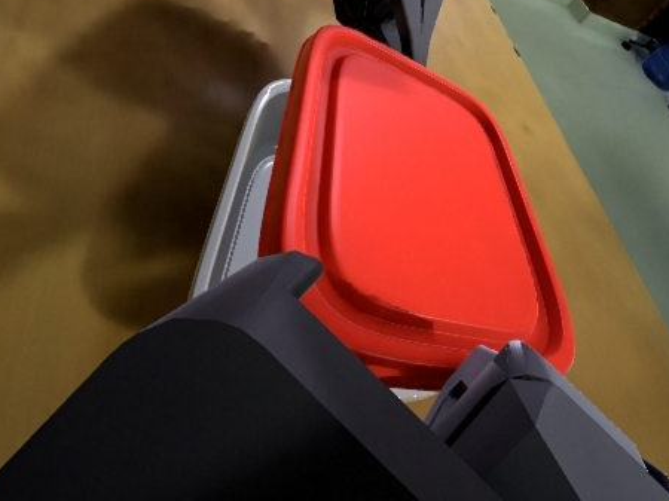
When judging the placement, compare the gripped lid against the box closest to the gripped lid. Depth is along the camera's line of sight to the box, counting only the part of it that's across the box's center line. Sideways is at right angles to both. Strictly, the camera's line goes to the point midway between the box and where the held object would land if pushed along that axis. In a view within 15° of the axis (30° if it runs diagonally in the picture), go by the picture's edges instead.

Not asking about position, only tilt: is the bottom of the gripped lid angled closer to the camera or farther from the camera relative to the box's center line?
closer
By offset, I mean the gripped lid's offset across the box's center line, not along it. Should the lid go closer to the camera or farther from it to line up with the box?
Farther
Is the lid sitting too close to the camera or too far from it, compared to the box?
Too close
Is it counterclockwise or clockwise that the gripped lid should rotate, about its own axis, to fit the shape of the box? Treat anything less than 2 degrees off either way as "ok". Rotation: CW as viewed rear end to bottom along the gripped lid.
ok
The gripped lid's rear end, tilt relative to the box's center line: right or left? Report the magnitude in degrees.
0.1 degrees right
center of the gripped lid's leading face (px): (422, 178)
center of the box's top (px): (357, 212)
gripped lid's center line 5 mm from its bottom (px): (429, 170)
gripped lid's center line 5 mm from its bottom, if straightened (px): (428, 171)
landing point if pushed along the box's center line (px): (365, 234)
